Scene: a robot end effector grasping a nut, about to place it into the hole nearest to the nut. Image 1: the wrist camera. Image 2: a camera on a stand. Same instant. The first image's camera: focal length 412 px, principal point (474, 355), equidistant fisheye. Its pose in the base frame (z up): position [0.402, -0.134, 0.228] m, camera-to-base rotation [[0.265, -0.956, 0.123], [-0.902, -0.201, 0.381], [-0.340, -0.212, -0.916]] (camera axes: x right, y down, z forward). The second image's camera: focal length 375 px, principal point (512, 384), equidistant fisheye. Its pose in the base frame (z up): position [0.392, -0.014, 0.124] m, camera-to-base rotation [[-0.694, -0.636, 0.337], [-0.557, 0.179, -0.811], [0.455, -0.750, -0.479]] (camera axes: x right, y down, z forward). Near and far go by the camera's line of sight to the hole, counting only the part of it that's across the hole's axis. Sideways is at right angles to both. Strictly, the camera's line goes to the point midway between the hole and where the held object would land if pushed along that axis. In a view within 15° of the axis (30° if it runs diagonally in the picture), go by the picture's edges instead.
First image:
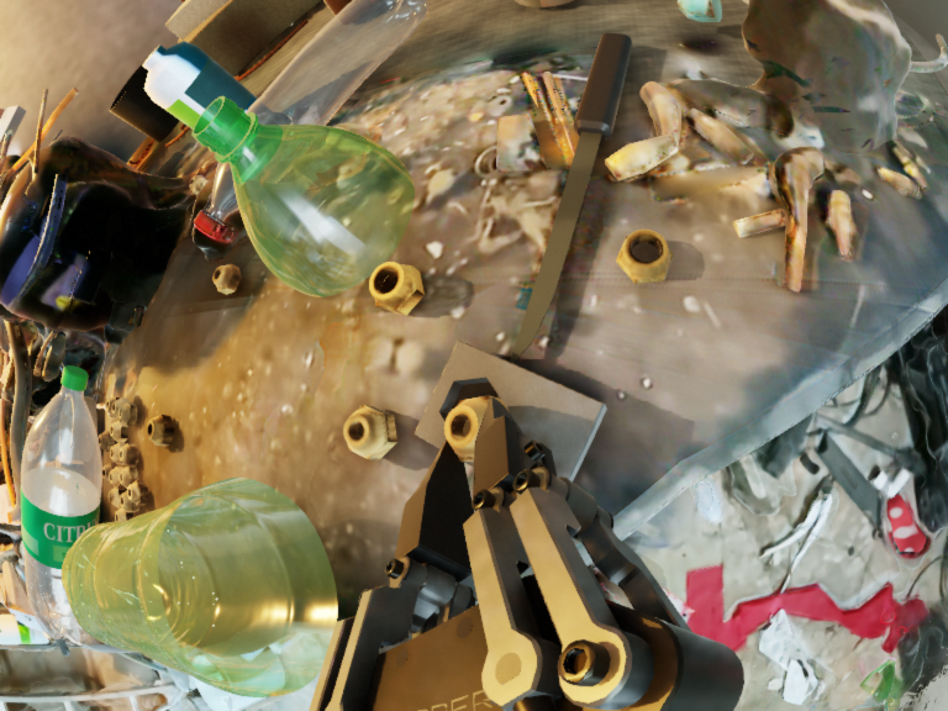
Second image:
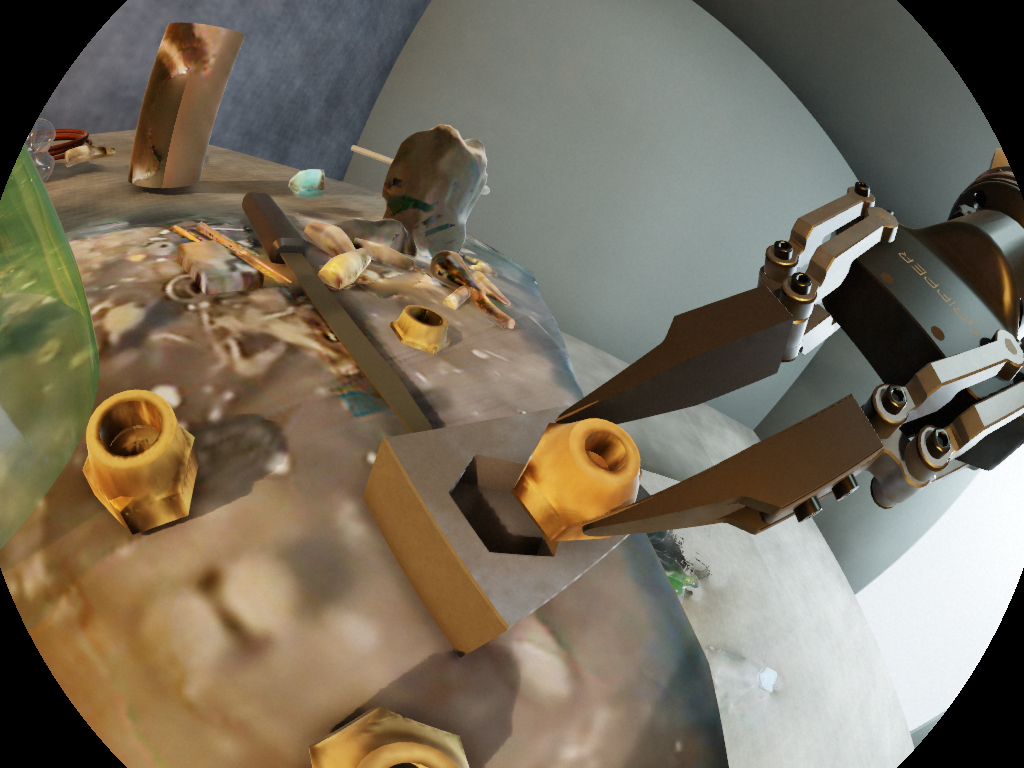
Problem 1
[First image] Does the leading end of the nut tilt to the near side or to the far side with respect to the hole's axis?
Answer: near side
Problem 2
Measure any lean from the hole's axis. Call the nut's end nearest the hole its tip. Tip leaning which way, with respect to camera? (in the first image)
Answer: Toward the camera.
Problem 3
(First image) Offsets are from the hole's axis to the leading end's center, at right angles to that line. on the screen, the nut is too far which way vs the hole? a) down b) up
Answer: a
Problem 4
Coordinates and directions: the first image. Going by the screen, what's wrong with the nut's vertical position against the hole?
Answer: It's low
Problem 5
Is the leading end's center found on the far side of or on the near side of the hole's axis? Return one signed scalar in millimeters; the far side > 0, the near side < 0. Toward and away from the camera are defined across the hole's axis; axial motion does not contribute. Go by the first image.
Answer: -11.0
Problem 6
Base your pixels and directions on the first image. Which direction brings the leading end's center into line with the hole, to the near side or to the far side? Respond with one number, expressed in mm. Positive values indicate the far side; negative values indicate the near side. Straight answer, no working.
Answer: 11.0
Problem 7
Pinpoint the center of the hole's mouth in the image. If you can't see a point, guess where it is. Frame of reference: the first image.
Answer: (471, 409)
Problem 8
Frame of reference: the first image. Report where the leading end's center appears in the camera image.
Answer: (489, 432)
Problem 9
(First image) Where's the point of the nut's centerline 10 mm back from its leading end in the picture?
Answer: (474, 429)
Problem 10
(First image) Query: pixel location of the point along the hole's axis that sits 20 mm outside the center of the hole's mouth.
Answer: (452, 404)
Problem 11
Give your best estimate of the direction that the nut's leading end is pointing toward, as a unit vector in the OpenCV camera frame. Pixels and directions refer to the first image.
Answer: [0.60, 0.26, 0.76]
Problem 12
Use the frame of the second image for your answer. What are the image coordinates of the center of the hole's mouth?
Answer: (512, 503)
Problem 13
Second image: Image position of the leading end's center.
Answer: (570, 492)
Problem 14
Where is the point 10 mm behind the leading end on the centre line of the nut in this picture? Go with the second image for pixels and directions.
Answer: (588, 471)
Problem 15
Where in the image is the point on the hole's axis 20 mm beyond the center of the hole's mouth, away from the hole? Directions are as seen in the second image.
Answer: (562, 442)
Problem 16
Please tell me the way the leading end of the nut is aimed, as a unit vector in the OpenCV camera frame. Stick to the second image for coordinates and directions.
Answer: [-0.26, 0.66, 0.71]
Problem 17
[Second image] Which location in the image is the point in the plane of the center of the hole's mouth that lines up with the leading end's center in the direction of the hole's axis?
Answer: (560, 502)
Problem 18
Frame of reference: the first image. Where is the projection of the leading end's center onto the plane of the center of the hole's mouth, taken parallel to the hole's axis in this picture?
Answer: (492, 432)
